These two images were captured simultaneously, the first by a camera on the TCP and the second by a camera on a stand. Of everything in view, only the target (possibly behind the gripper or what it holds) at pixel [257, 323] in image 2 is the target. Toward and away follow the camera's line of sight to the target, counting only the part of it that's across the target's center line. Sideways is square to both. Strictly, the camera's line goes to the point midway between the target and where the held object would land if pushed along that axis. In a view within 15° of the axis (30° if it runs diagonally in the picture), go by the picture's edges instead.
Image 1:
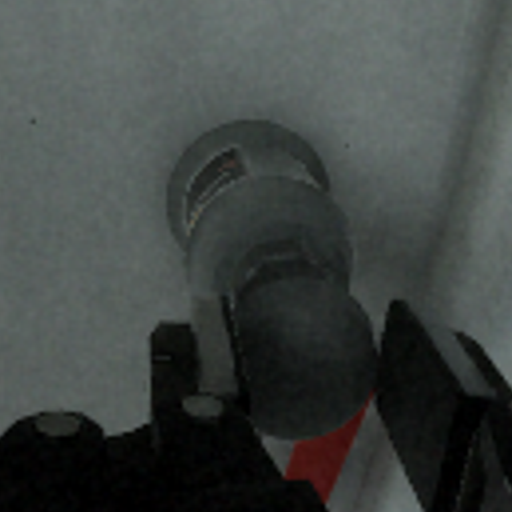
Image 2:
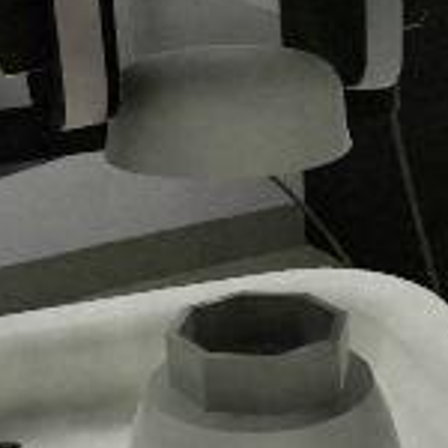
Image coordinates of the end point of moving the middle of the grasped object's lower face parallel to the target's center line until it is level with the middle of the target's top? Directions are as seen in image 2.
(239, 324)
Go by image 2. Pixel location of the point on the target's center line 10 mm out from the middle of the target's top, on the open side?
(253, 249)
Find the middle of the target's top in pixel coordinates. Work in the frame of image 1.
(287, 304)
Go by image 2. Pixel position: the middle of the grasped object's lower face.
(227, 145)
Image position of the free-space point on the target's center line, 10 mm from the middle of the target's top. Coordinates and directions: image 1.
(294, 325)
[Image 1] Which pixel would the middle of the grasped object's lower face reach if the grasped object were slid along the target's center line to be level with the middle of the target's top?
(276, 300)
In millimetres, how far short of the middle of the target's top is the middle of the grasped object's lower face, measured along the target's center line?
23.5 mm
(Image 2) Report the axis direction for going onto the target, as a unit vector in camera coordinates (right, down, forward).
[0.08, 0.87, 0.49]
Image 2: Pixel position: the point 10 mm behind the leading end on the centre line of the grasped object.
(223, 65)
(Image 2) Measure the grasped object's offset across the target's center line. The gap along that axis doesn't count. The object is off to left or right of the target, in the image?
Left
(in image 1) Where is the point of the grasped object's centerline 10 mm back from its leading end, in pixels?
(304, 380)
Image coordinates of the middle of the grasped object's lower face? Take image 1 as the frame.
(294, 353)
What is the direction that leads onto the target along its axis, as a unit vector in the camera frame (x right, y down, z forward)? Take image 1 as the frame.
[0.03, -0.36, 0.93]
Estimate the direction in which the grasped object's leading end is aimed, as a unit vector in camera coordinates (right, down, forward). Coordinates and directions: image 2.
[0.07, 0.87, 0.50]
